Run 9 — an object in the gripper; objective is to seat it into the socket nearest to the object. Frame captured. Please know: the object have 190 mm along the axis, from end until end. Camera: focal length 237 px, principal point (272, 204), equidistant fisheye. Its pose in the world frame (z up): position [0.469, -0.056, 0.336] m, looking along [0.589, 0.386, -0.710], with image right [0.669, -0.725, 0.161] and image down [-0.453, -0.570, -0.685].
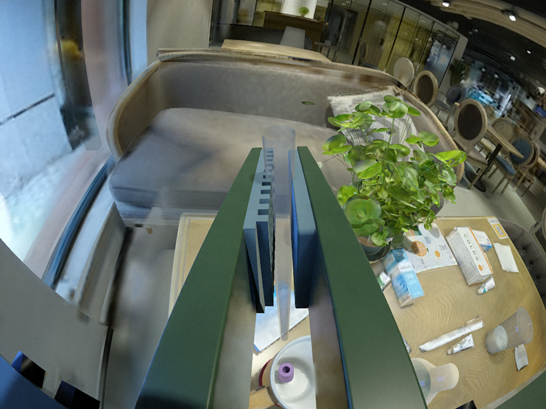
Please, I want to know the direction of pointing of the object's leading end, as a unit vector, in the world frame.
[0.14, -0.15, -0.98]

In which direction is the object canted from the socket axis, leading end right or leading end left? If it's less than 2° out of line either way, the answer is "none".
none

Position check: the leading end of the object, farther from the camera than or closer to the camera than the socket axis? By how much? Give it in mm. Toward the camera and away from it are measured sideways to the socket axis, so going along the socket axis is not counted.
0 mm

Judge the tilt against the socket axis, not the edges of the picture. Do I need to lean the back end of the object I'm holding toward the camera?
No.

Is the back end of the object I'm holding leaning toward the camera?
Yes.
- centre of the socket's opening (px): (286, 369)
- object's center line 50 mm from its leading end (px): (284, 322)
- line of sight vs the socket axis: 16°
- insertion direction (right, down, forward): [0.06, 0.82, 0.56]
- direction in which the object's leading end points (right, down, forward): [0.05, 0.69, 0.72]
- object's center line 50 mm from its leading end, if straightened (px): (282, 310)
